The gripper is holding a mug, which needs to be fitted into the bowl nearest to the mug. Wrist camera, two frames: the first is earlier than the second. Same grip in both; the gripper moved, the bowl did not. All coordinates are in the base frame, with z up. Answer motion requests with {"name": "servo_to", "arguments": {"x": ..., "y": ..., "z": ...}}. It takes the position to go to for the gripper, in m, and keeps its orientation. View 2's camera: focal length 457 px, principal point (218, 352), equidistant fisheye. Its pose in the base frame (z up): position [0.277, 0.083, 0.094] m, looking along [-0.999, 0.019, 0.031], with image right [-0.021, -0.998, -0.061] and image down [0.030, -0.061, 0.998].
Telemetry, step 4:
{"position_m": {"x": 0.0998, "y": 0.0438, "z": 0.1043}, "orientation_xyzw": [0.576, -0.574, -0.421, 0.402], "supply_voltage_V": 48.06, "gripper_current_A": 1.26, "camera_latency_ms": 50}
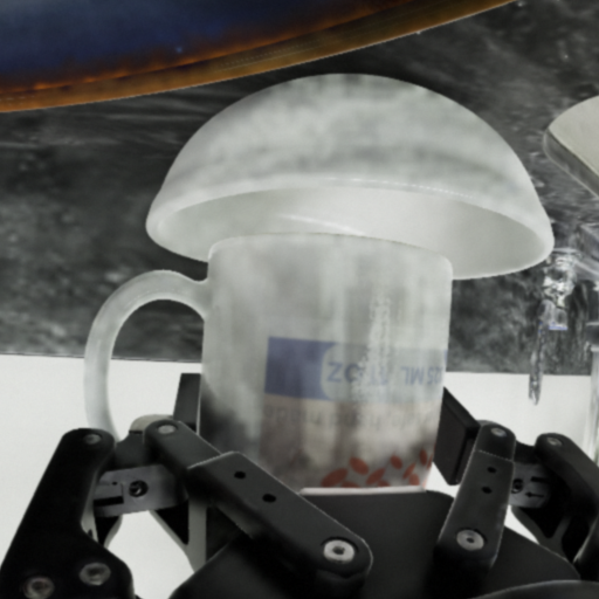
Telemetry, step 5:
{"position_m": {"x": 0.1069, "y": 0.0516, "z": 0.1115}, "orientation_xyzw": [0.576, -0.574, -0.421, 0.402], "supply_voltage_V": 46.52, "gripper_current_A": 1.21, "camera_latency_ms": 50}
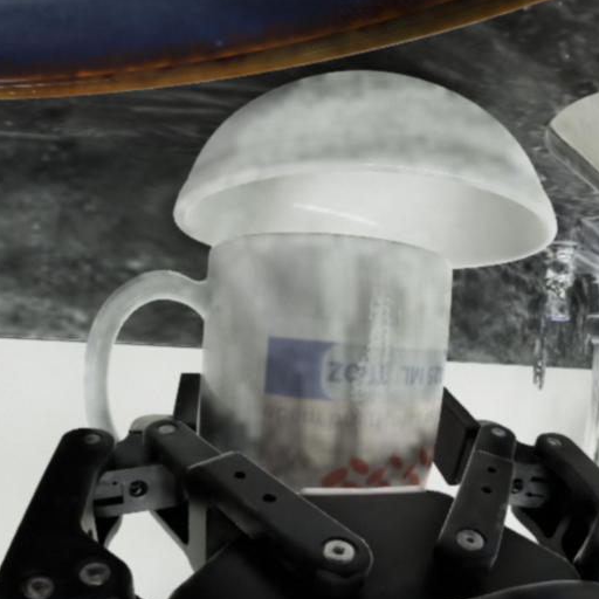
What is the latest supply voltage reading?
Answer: 46.52 V

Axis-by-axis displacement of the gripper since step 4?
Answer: {"x": 0.0071, "y": 0.0078, "z": 0.0072}

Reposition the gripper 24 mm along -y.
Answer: {"name": "servo_to", "arguments": {"x": 0.1069, "y": 0.0276, "z": 0.1115}}
